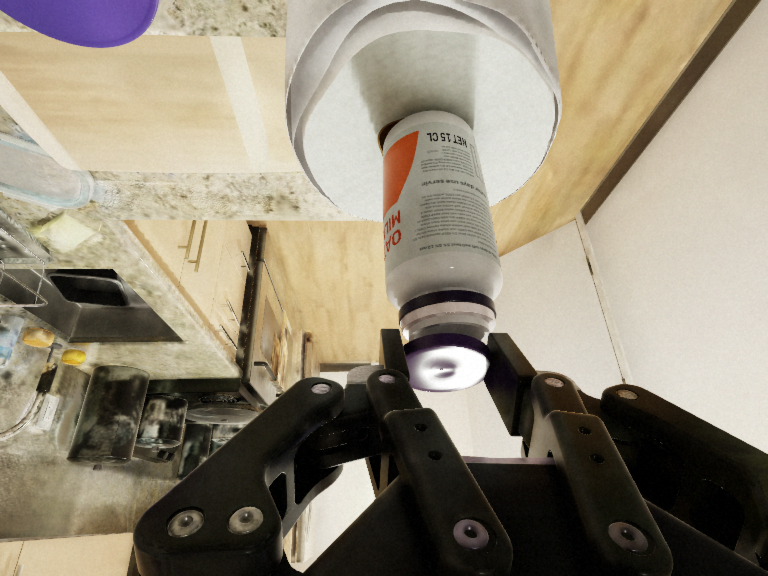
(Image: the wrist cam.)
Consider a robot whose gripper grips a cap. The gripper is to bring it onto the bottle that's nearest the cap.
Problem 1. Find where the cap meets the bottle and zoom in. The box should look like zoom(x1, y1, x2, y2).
zoom(350, 270, 500, 420)
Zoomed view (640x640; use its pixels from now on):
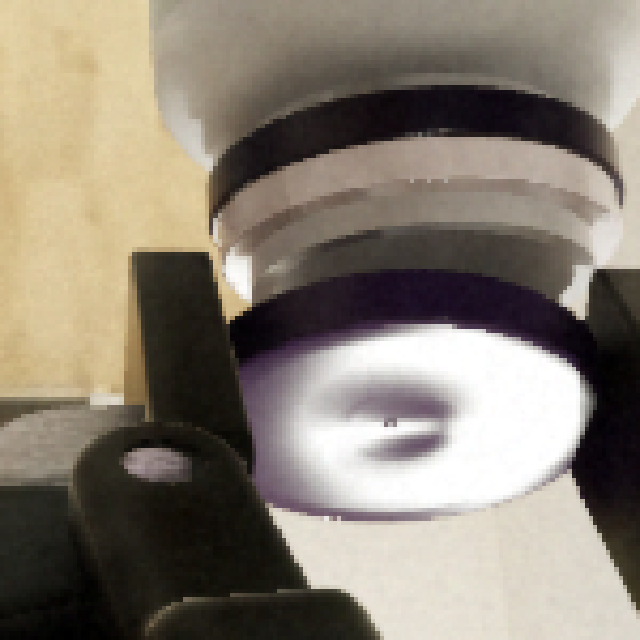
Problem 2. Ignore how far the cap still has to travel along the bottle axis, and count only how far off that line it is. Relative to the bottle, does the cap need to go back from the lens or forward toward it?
Forward toward the lens, 2.2 mm.
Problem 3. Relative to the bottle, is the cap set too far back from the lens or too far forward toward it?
Too far back from the lens, 2.2 mm.
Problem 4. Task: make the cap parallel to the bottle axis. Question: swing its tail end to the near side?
no
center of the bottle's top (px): [422, 290]
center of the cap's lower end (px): [393, 383]
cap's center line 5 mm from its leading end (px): [398, 431]
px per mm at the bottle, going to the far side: 3.8
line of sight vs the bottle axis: 69 degrees
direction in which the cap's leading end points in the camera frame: [0.00, -0.77, 0.64]
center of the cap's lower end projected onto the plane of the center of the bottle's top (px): [385, 302]
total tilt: 12 degrees
